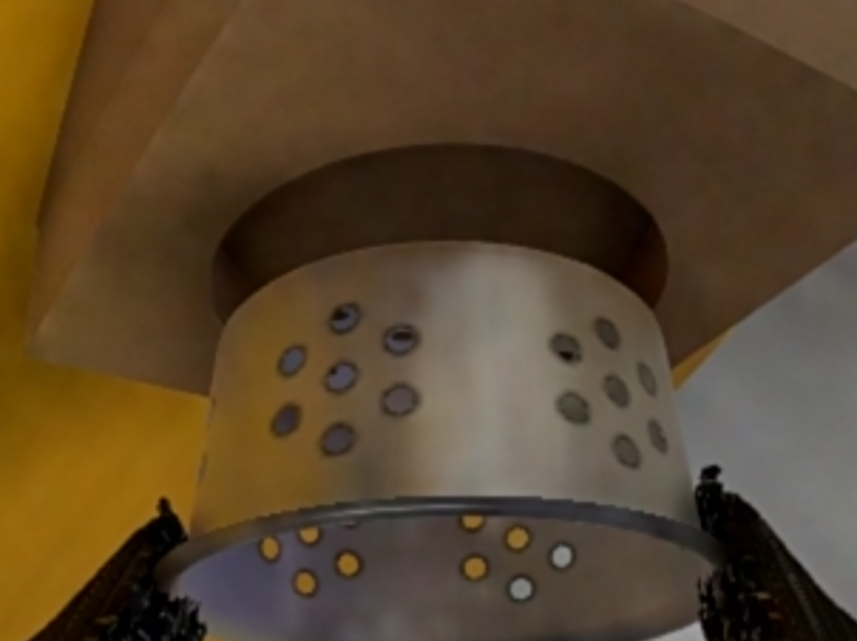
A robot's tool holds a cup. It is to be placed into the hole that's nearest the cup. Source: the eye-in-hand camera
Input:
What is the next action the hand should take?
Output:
Swing the cup's rear end 5 degrees toward the viewer, pivoting on its leading end. Shift the cup 6.3 mm away from the viewer. Then slide it straight in.
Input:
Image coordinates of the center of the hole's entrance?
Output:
[439, 289]
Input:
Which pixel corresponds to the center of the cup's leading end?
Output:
[440, 346]
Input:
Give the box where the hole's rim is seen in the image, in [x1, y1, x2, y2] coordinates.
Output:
[209, 143, 667, 399]
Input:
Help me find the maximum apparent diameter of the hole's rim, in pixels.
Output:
458
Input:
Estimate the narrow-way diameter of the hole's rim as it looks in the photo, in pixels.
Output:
255
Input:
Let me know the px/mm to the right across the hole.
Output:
6.9
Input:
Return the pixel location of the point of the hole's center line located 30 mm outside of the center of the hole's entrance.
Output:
[450, 477]
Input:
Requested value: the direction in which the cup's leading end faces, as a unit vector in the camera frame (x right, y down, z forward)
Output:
[-0.02, -0.94, 0.35]
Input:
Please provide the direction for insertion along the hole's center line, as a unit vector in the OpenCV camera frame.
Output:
[-0.04, -0.90, 0.42]
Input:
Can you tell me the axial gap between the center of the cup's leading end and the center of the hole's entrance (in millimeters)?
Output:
13.4
